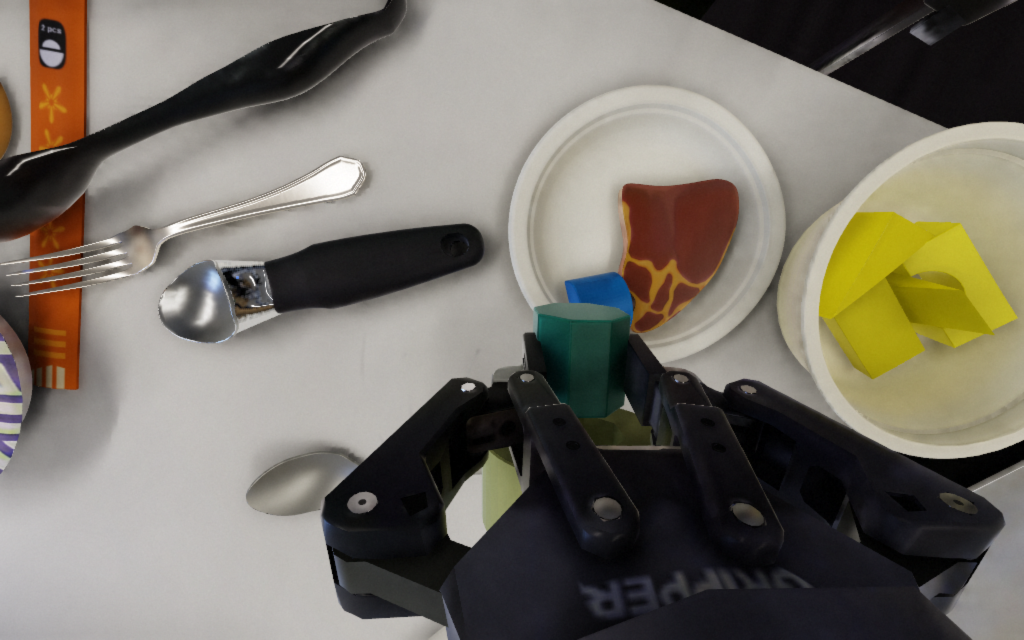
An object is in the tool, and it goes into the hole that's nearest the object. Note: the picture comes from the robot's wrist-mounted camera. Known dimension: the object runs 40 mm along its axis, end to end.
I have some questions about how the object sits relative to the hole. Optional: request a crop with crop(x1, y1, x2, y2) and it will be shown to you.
crop(480, 230, 740, 490)
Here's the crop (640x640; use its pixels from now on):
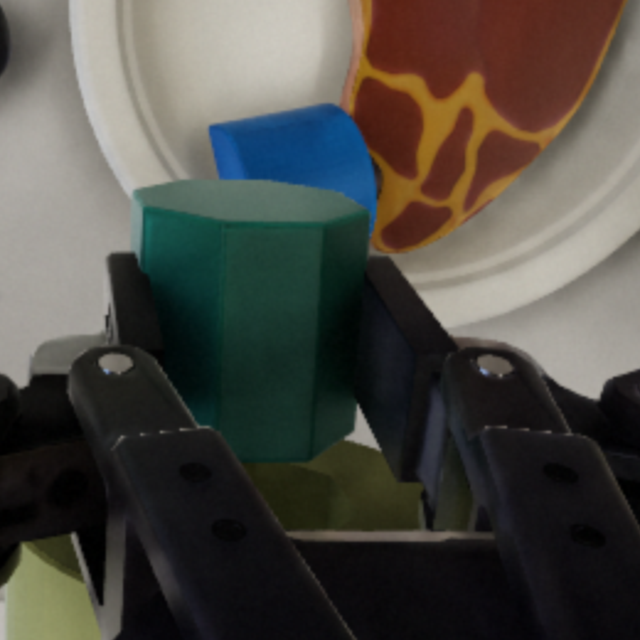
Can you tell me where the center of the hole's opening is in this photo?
(232, 494)
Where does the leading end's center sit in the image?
(236, 416)
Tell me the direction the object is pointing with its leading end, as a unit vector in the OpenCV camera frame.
[-0.01, 0.97, 0.22]
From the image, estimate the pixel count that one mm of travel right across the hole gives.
5.6
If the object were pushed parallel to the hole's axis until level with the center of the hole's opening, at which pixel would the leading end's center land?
(234, 493)
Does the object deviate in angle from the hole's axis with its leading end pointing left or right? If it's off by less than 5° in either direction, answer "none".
none
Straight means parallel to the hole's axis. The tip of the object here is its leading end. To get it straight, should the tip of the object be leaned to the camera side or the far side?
Lean it 5° to the camera side.
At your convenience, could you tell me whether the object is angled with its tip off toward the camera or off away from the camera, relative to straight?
Away
